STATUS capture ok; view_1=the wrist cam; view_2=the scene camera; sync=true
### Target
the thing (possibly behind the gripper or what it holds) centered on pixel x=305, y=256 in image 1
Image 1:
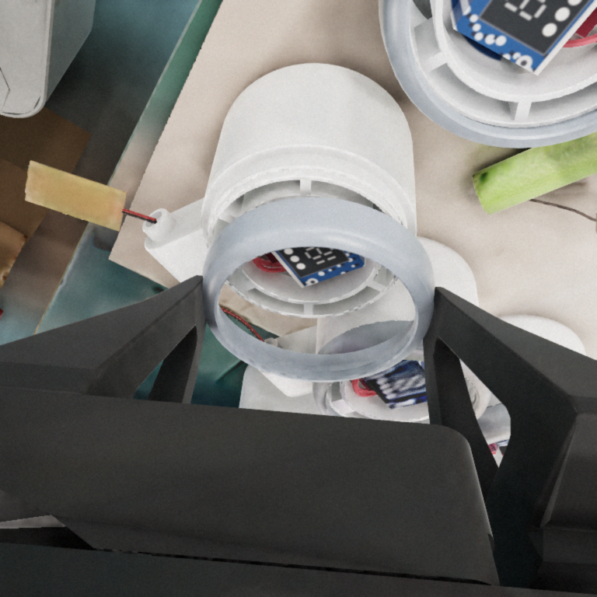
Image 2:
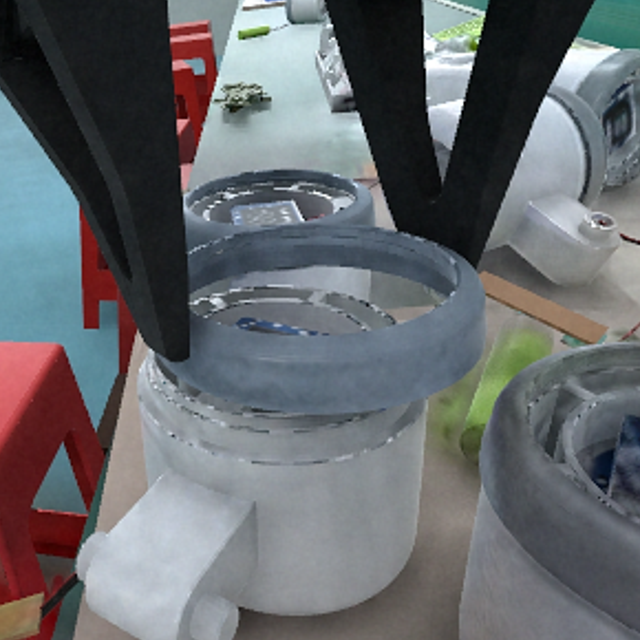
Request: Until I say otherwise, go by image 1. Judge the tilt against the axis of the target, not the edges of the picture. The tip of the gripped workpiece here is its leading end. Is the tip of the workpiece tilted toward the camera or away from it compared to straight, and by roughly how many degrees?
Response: Away from the camera, 2°
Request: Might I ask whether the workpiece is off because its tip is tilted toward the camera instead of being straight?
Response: No
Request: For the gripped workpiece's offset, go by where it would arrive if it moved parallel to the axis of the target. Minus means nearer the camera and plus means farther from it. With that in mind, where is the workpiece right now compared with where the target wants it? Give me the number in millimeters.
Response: +5.9 mm
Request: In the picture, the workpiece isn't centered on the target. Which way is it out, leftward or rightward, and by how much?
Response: Rightward, 3.8 mm
